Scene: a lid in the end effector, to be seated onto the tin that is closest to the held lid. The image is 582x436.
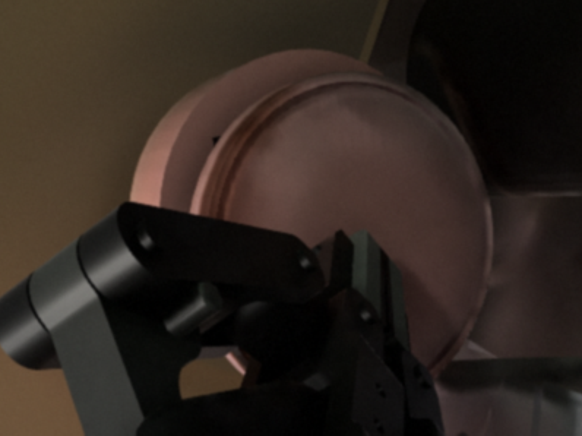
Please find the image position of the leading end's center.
(340, 235)
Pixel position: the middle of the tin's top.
(314, 207)
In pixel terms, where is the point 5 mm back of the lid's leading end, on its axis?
(349, 235)
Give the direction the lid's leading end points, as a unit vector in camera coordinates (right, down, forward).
[-0.41, 0.15, 0.90]
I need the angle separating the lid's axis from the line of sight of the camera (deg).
29°
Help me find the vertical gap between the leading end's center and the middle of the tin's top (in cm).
0.4 cm
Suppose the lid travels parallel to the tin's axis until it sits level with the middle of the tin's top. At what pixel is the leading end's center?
(334, 235)
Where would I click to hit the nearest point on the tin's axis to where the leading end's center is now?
(320, 207)
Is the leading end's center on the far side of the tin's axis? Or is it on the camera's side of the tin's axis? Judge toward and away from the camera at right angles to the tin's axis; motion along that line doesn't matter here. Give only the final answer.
Far side
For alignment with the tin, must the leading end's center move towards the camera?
Yes
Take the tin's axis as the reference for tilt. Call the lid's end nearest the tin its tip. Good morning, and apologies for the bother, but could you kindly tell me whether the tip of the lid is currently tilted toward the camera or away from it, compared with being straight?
Toward
